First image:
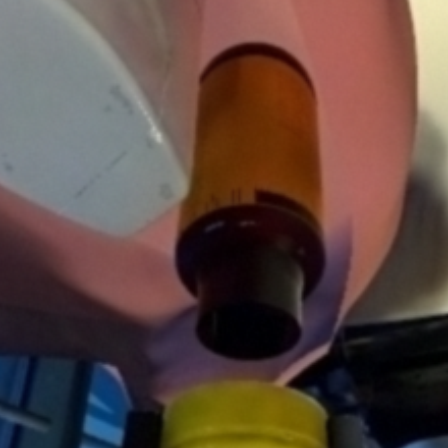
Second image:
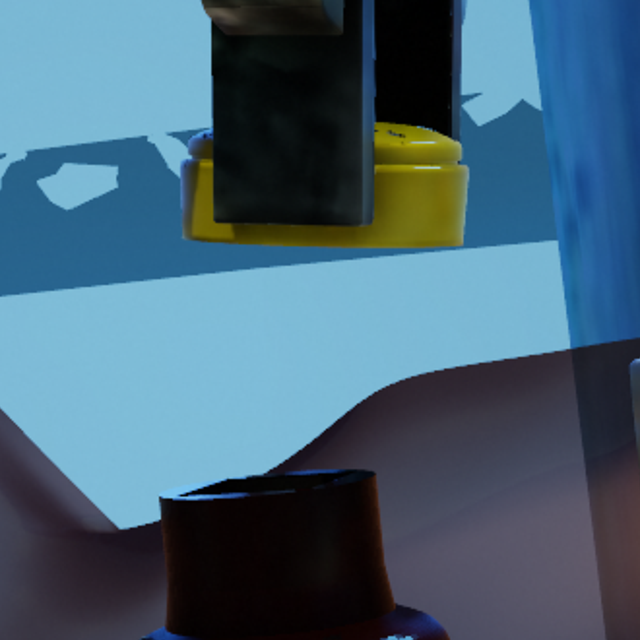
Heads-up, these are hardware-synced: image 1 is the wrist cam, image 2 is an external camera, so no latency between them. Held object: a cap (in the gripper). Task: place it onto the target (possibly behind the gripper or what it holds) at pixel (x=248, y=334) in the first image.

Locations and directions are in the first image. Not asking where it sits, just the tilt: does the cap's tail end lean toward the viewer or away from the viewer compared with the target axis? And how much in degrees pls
Toward, 7 deg
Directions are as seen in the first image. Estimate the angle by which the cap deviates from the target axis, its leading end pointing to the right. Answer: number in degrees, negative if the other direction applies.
0
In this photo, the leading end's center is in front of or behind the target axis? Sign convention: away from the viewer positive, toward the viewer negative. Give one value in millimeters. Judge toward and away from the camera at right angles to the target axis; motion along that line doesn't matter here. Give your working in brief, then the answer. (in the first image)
The first image: leading end at (245, 426), target at (248, 334)
The second image: leading end at (322, 240), target at (267, 483)
Let g be the gap along the axis, d the offset away from the first image's camera, and s the offset to the right in the first image
s ≈ -0.2 mm
In the first image it looks 22.4 mm out along the axis: 0.84 g + 0.54 d = 22.4
In the second image it looks 11.2 mm across the axis (right is positive): -0.95 d - 0.32 s = 11.2
Solving: g = 34.2 mm, d = -11.7 mm
Answer: -11.7
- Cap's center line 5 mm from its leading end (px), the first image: (244, 445)
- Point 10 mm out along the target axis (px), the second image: (260, 415)
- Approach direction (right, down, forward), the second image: [0.10, 0.99, 0.07]
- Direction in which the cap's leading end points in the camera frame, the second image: [-0.02, 0.99, 0.11]
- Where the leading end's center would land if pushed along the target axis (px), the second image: (345, 478)
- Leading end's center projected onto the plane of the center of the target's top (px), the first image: (248, 310)
